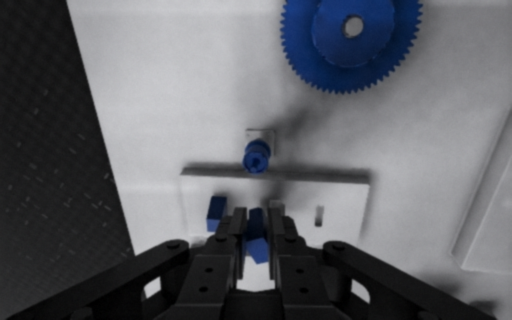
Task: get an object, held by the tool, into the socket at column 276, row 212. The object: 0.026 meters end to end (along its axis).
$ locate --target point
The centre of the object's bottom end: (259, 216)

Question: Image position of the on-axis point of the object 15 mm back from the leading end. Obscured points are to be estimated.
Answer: (259, 235)
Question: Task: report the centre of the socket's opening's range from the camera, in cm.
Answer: 18.4 cm
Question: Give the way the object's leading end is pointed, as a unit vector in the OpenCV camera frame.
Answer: [0.01, -0.58, 0.81]
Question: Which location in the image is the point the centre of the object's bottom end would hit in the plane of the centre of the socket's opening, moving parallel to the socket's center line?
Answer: (260, 210)
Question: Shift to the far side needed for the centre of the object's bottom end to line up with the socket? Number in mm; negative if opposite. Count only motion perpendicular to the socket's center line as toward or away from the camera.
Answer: 0.2
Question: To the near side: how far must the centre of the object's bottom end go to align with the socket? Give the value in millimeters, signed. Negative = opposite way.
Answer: -0.2
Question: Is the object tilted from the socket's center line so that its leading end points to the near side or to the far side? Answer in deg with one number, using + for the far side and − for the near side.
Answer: -8
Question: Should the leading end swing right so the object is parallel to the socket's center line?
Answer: Yes
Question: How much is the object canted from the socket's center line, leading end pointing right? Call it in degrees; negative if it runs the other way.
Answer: -6
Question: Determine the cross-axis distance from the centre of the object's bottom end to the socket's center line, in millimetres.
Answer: 10.5
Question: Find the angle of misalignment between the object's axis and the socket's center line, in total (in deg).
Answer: 10
